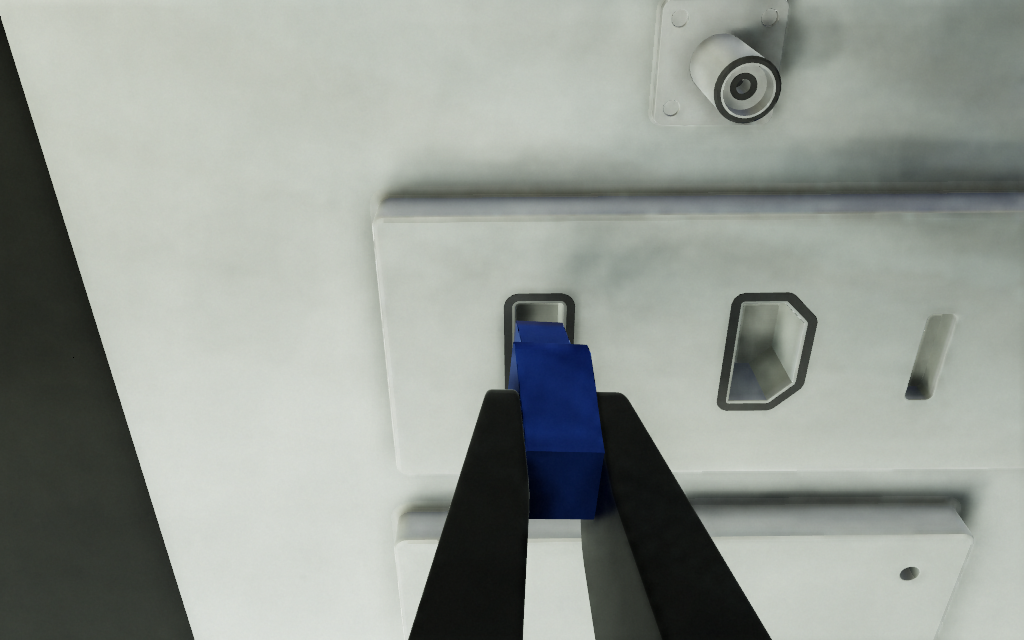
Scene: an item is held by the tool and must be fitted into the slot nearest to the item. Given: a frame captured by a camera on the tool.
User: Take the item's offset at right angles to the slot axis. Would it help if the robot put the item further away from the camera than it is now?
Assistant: Yes
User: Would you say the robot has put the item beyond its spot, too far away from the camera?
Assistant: No
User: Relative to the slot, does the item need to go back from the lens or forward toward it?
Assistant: Back from the lens, 4.9 mm.
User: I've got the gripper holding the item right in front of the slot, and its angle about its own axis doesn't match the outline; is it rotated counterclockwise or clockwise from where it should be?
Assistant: It's rotated 6° clockwise from where it should be.
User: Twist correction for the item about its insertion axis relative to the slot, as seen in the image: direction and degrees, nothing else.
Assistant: counterclockwise 6°
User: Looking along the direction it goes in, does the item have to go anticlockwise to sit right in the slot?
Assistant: Yes
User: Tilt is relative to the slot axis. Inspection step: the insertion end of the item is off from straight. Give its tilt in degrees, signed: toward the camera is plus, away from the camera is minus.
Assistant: -5°
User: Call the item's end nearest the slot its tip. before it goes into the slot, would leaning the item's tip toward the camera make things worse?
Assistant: no
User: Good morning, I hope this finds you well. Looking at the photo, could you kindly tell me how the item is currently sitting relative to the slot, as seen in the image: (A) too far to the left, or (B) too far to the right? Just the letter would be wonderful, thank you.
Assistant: A
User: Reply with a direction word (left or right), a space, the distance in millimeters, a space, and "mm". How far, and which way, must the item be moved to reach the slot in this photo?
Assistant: right 1.2 mm
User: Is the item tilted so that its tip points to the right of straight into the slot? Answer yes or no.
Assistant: no
